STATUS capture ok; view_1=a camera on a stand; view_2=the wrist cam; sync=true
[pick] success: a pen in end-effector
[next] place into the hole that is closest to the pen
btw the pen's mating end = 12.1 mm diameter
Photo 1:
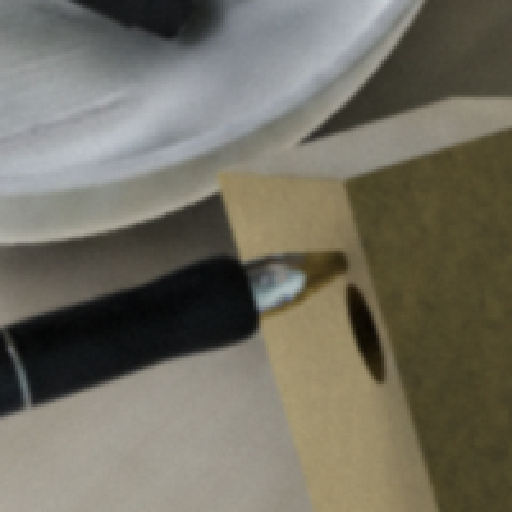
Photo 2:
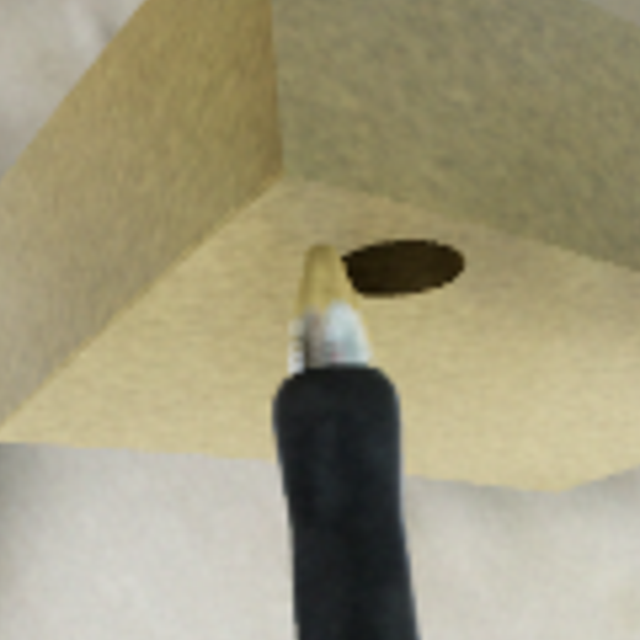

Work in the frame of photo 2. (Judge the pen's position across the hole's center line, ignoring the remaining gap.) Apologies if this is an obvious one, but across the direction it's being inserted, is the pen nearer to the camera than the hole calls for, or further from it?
nearer

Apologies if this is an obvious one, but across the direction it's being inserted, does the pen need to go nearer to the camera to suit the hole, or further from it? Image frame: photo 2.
further

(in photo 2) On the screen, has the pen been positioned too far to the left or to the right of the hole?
It has been positioned too far to the left.

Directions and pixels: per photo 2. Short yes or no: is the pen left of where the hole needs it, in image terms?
Yes
